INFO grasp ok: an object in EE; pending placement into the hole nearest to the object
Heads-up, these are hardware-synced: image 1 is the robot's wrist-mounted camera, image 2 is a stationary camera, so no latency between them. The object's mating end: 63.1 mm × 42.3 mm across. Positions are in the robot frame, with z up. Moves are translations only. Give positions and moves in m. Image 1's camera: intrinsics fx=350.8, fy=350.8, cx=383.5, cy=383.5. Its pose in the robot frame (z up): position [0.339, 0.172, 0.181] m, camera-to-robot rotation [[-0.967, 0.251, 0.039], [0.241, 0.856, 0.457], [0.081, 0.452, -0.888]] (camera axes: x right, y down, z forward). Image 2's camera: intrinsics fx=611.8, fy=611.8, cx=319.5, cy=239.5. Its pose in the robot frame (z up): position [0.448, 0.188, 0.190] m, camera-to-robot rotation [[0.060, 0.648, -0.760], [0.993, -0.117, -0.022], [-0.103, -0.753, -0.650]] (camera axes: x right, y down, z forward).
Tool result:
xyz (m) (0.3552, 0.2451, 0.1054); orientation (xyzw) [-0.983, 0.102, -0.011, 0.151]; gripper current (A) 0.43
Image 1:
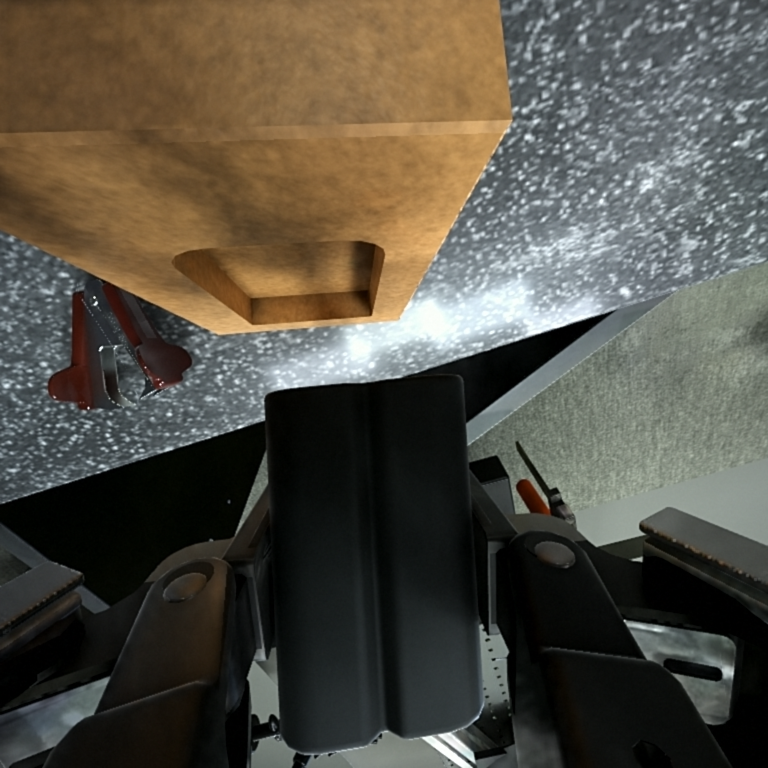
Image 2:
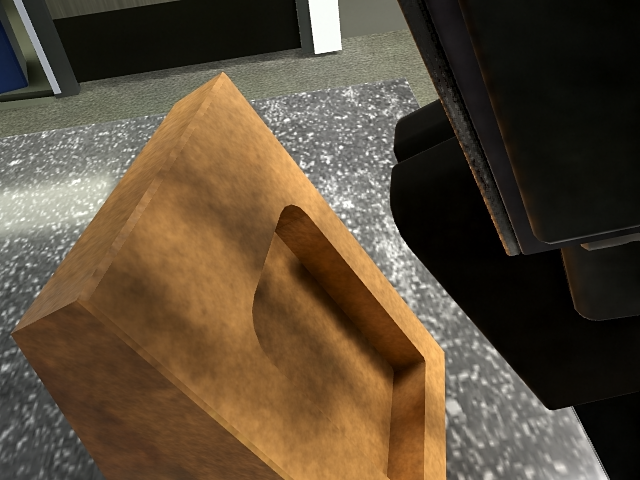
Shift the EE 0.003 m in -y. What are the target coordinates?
(0.3552, 0.2421, 0.1054)
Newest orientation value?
[-0.983, 0.102, -0.011, 0.151]
